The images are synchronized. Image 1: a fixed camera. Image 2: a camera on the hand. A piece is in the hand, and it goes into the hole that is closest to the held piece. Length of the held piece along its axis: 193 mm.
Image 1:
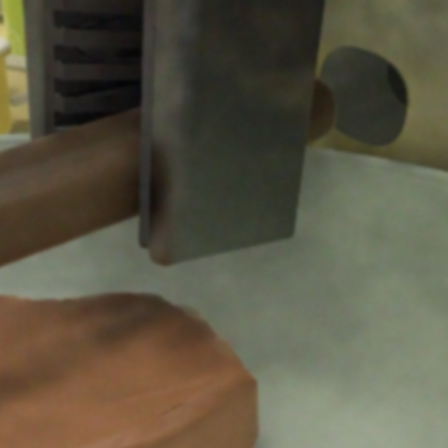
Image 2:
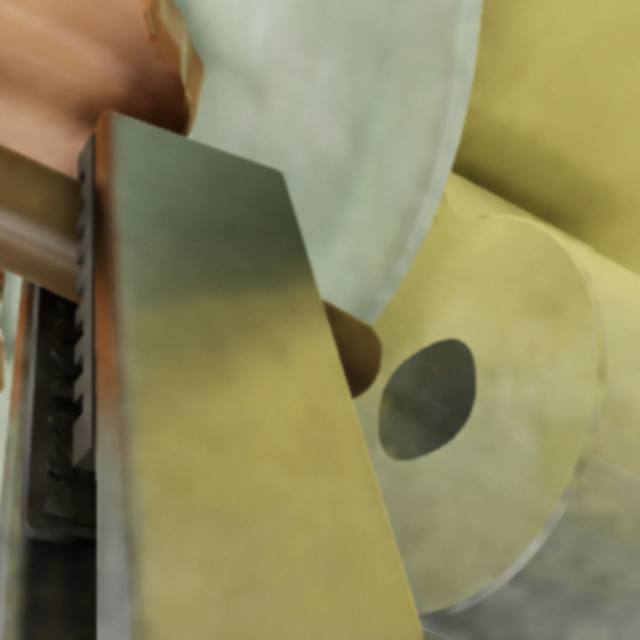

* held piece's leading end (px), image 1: (313, 100)
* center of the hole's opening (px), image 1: (361, 96)
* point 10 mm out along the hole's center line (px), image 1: (323, 109)
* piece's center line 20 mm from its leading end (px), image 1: (221, 131)
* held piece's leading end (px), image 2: (361, 373)
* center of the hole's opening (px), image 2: (424, 399)
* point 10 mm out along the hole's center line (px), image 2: (360, 371)
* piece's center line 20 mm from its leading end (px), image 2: (223, 310)
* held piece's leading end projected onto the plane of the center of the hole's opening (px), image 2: (431, 404)
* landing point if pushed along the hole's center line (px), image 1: (356, 87)
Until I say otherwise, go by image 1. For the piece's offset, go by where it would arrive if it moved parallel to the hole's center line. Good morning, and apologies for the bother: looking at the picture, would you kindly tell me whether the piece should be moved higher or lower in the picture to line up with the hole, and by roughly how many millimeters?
Lower, by 1.7 mm
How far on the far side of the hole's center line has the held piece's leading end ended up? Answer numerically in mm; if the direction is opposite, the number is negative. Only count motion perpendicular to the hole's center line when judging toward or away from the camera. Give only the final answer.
0.5
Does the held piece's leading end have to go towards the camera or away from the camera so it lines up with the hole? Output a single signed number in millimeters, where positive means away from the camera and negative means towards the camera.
-0.5
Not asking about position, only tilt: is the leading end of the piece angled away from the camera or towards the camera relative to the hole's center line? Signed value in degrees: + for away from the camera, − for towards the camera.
0
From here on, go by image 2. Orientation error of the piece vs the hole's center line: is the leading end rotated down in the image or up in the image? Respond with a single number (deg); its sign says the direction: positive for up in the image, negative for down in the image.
0
